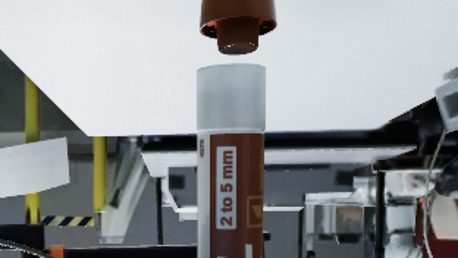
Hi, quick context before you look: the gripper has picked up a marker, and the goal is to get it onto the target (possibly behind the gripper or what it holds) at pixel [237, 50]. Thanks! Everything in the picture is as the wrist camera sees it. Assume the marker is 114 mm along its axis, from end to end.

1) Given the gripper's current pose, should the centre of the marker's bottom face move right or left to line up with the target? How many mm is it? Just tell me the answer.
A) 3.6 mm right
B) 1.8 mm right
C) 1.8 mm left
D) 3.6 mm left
B
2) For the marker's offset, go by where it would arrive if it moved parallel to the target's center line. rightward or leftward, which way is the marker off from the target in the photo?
leftward
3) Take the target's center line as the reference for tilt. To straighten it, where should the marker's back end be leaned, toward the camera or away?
It should be leaned toward the camera.
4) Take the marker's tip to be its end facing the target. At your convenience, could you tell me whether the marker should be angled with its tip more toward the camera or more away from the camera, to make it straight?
Away
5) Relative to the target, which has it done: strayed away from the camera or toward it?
away
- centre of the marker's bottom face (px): (230, 68)
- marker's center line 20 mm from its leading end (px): (230, 147)
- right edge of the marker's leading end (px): (266, 67)
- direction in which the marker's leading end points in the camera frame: [-0.02, -0.99, -0.13]
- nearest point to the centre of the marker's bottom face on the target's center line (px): (238, 62)
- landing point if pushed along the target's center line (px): (230, 57)
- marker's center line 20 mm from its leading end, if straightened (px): (231, 146)
